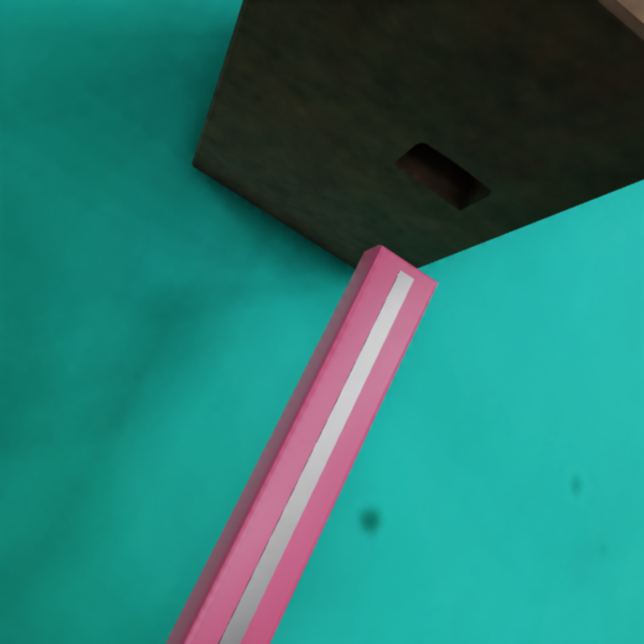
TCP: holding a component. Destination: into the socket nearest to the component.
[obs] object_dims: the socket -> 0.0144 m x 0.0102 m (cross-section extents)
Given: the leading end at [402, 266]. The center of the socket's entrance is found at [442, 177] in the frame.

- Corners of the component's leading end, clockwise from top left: [364, 251], [382, 242], [441, 281], [419, 287]
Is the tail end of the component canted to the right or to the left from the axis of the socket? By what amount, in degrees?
0 degrees
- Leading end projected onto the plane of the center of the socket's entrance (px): [453, 161]
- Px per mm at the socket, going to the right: 6.2
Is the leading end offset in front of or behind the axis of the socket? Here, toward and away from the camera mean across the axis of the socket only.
In front
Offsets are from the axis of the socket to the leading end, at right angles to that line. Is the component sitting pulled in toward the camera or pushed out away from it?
Pulled in toward the camera, 5 mm.
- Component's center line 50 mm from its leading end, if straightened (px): [235, 606]
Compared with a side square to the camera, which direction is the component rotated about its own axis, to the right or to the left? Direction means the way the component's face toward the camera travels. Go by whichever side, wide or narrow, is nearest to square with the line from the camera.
Right
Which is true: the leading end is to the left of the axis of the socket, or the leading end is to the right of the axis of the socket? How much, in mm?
0 mm
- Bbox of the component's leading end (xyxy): [364, 242, 441, 287]
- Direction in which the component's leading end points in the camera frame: [0.44, -0.87, 0.24]
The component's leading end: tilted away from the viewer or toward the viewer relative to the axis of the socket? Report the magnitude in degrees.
0 degrees
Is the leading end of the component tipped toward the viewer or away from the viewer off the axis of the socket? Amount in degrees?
0 degrees
